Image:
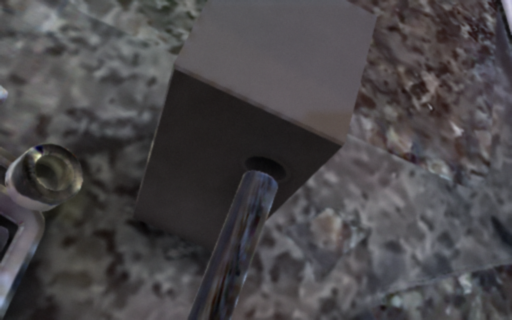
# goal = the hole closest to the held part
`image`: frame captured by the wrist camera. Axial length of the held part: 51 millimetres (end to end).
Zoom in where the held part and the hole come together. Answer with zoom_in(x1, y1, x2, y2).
zoom_in(130, 80, 370, 320)
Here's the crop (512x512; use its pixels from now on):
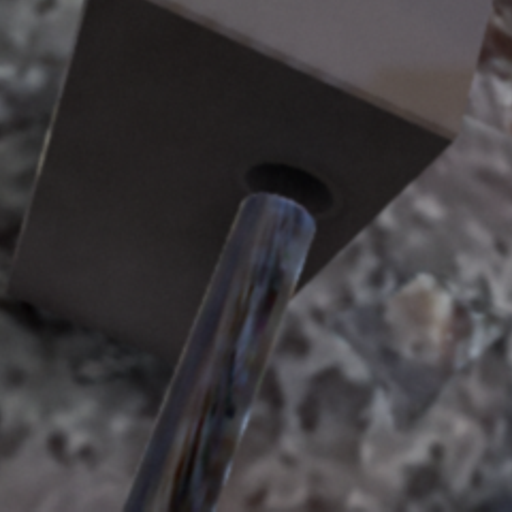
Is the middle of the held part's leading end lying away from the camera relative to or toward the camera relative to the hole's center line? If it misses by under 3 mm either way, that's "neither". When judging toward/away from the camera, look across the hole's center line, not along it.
neither
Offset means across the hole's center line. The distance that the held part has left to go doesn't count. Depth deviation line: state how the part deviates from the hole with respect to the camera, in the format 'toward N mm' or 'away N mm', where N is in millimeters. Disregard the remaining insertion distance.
away 2.4 mm
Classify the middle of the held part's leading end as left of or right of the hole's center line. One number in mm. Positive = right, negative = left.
-0.1
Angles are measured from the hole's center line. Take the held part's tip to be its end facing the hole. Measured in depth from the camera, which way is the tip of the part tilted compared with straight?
Toward the camera
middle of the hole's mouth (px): [288, 189]
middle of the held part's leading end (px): [281, 209]
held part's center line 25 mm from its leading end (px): [182, 474]
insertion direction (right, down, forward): [0.29, -0.81, 0.50]
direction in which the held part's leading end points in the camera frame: [0.33, -0.85, 0.41]
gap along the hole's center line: 0.9 mm
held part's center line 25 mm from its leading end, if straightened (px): [190, 471]
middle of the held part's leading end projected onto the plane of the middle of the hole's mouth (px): [283, 201]
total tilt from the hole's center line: 6°
